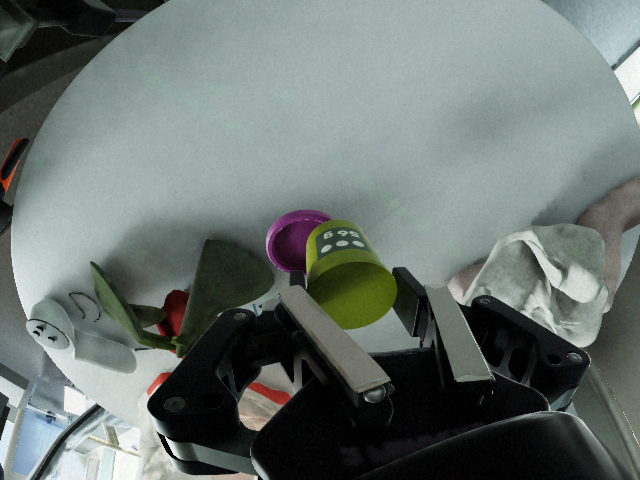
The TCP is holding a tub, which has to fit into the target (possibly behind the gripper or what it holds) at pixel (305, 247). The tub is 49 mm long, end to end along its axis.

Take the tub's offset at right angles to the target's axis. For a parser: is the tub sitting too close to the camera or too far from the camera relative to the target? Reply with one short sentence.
It is too close to the camera.
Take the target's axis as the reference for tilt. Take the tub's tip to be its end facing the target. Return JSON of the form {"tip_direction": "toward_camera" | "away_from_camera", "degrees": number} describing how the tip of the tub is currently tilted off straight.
{"tip_direction": "away_from_camera", "degrees": 5.3}
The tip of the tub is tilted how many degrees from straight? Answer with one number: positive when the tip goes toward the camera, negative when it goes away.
-5.3°
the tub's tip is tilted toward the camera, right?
no
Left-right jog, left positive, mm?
19.0 mm
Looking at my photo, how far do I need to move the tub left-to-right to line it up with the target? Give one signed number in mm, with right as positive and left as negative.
-19.0 mm
